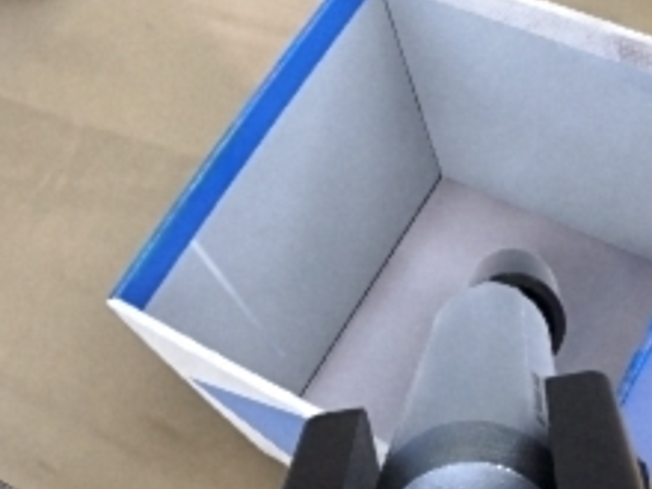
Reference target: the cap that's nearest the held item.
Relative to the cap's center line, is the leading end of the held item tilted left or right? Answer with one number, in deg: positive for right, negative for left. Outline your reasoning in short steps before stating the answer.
Leading end at x=492, y=320
50 mm back along its center line: x=486, y=382
If it were straight, that would be at x=489, y=401
The difference has a component of 2.3 px left
At about 6.51 px/mm, that's 2.3 / 6.51 = 0.4 mm
Its rear end leans asin(0.4 / 50) = 0° that way
So: 0
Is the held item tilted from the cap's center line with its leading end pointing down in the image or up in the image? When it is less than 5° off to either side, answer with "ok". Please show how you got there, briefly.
Leading end at x=492, y=320
50 mm back along its center line: x=486, y=382
If it were straight, that would be at x=489, y=401
The difference has a component of 18.4 px up in the image
At about 6.15 px/mm, that's 18.4 / 6.15 = 3.0 mm
Its rear end leans asin(3.0 / 50) = 3° that way, so its leading end points down in the image
So: ok
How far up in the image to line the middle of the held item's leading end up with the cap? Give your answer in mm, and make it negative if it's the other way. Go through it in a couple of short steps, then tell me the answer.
Leading end at x=492, y=320, cap at x=512, y=326
Gap along the axis ≈ 7.7 mm
Pushed straight in, it lands at x=493, y=311
Its miss has a component of 15.2 px up in the image
Scale that way ≈ 4.72 px/mm
Offset = 15.2 / 4.72 = 3.2 mm
So: -3.2
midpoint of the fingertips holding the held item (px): x=475, y=485
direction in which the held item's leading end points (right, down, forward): [0.01, -0.06, 1.00]
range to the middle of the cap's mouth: 22.8 cm
